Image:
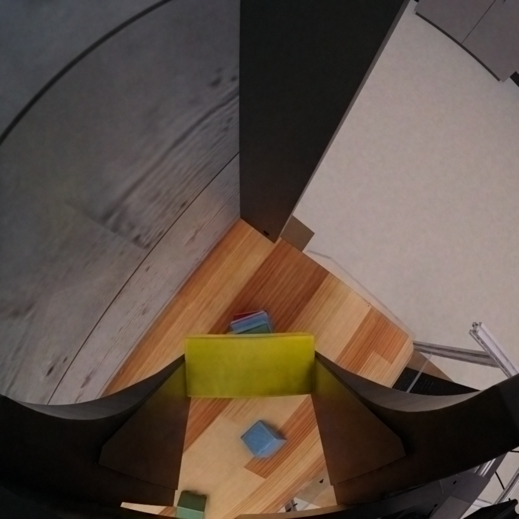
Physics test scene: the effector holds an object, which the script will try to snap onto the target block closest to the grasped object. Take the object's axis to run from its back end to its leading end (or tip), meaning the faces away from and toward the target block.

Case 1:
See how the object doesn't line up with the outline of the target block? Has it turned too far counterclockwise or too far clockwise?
clockwise

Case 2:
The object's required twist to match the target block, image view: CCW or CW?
CCW

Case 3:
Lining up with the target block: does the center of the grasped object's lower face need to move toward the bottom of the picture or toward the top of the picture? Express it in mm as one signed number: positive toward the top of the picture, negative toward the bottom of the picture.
0

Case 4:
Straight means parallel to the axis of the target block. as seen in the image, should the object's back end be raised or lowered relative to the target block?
it should be lowered.

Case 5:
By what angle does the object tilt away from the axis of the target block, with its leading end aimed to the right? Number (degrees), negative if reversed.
2

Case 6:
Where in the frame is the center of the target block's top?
[253, 351]

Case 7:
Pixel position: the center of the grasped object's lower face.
[250, 359]

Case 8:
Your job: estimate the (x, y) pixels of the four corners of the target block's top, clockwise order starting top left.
[224, 338], [266, 322], [282, 363], [239, 379]

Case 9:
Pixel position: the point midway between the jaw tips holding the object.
[248, 356]

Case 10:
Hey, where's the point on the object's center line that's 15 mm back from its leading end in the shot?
[250, 363]

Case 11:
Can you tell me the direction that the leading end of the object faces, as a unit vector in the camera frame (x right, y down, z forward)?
[-0.04, 0.22, 0.97]

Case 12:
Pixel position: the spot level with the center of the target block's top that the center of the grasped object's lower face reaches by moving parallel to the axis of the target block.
[249, 352]

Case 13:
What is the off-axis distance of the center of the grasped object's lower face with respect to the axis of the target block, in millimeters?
3

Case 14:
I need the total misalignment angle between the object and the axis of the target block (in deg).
4
